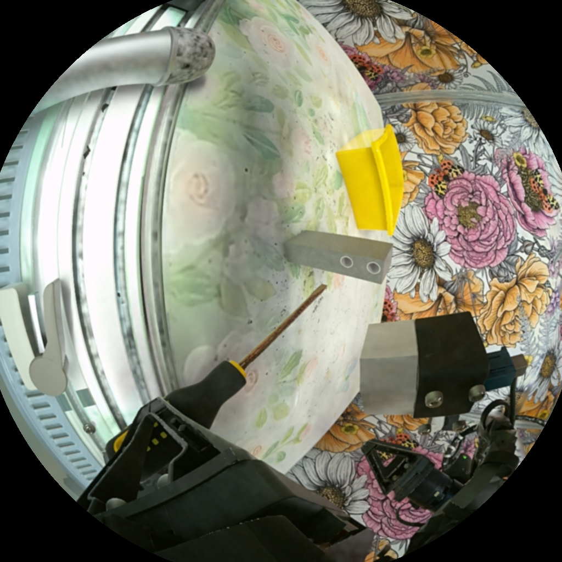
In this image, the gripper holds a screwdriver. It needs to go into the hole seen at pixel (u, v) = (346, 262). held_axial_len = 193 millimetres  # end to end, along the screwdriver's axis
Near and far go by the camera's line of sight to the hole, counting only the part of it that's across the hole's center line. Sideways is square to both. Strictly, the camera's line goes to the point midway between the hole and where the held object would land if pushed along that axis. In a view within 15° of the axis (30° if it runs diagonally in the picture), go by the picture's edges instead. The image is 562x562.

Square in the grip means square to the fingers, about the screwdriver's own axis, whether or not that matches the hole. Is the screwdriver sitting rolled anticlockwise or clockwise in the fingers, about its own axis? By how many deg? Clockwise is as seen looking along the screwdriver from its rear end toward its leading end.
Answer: Can't tell exactly from this view: somewhere between 31° clockwise and 12° anticlockwise. I'd look again from closer, or from another side.
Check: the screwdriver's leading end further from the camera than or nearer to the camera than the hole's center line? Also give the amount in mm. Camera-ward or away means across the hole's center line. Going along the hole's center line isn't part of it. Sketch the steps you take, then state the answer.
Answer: Leading end at [324, 284], hole at [346, 262]
Gap along the axis ≈ 32.8 mm
Pushed straight in, it lands at [340, 267]
Its miss has a component of 8.1 px further from the camera
Scale that way ≈ 0.86 px/mm
Offset = 8.1 / 0.86 = 9.4 mm
=> 9.4 mm further
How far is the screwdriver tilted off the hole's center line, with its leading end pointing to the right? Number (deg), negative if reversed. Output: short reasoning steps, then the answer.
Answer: Leading end at [324, 284]
50 mm back along its center line: [288, 321]
If it were straight, that would be at [289, 321]
The difference has a component of 0.8 px to the left
At about 1.46 px/mm, that's 0.8 / 1.46 = 0.5 mm
Its rear end leans asin(0.5 / 50) = 1° that way, so its leading end points to the right
=> 1
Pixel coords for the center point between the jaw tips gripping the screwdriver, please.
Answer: [170, 421]
